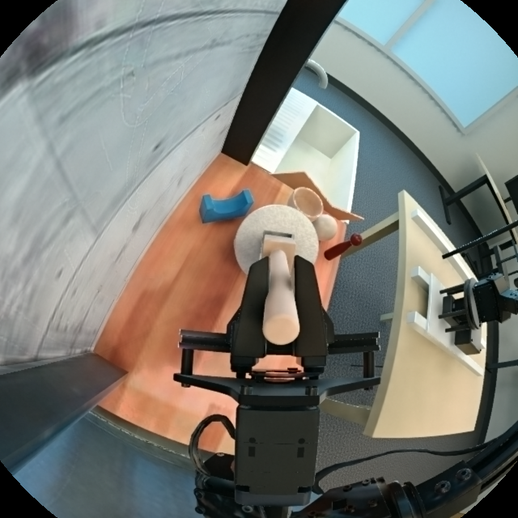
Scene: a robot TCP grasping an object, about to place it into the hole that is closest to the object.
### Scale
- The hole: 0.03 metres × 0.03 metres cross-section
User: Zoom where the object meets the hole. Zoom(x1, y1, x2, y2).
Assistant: zoom(230, 200, 330, 300)
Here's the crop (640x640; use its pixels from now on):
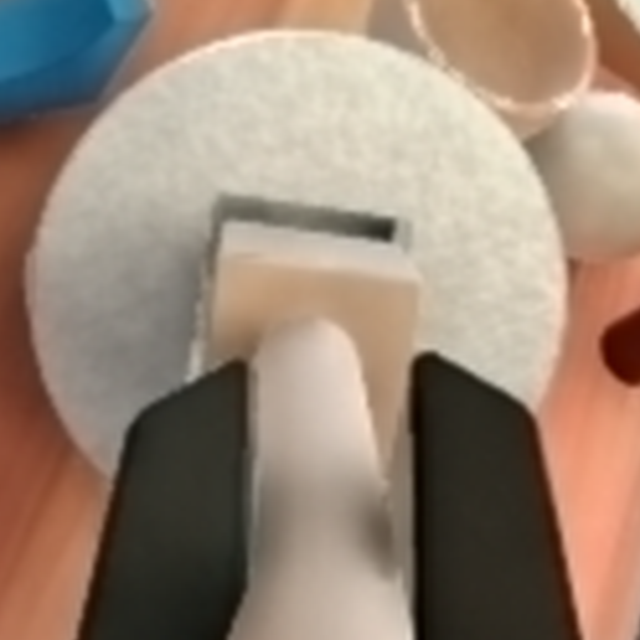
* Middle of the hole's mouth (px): (300, 304)
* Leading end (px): (299, 318)
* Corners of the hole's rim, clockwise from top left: (214, 191), (414, 220), (382, 414), (187, 387)
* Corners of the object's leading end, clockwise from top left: (223, 218), (401, 244), (372, 416), (199, 391)
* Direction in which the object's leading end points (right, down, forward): [0.05, -0.23, 0.97]
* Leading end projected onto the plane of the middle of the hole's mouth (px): (299, 316)
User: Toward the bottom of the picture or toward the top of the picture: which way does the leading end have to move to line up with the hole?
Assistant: Up
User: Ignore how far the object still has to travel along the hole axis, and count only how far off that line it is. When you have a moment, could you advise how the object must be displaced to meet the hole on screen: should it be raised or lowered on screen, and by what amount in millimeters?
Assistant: Raised, 1.8 mm
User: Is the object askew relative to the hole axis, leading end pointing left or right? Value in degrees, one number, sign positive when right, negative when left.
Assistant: 0
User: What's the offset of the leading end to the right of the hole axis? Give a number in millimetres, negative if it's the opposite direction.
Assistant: -0.1
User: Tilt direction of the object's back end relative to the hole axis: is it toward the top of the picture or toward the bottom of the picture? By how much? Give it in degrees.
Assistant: 1° up
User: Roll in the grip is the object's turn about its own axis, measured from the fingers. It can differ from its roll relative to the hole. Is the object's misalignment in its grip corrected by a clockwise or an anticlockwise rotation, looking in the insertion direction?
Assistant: Anticlockwise
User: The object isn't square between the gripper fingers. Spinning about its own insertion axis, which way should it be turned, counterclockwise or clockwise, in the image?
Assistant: counterclockwise
